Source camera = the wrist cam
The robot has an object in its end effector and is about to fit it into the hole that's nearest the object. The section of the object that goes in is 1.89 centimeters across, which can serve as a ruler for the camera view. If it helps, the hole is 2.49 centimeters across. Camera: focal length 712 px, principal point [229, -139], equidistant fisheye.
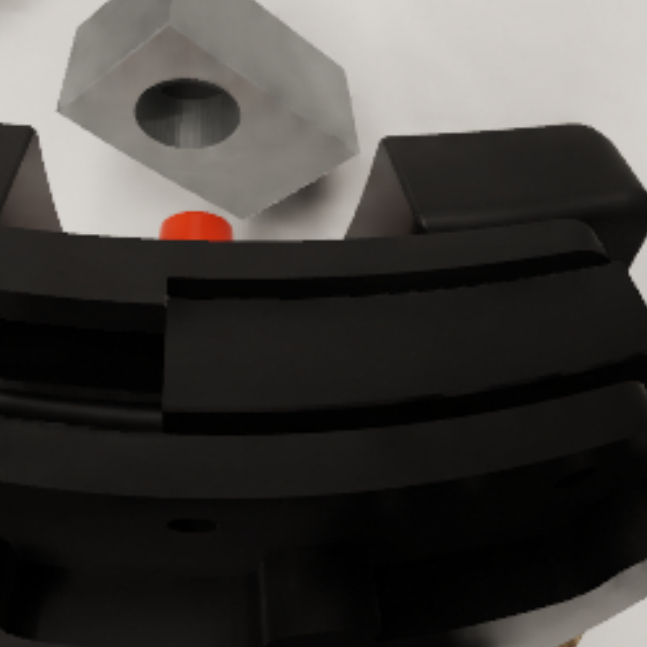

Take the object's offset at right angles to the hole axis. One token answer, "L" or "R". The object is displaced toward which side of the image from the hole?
R
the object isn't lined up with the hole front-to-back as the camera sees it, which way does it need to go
forward, toward the camera
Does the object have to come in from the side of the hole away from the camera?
Yes
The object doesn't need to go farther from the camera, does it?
No, it doesn't.
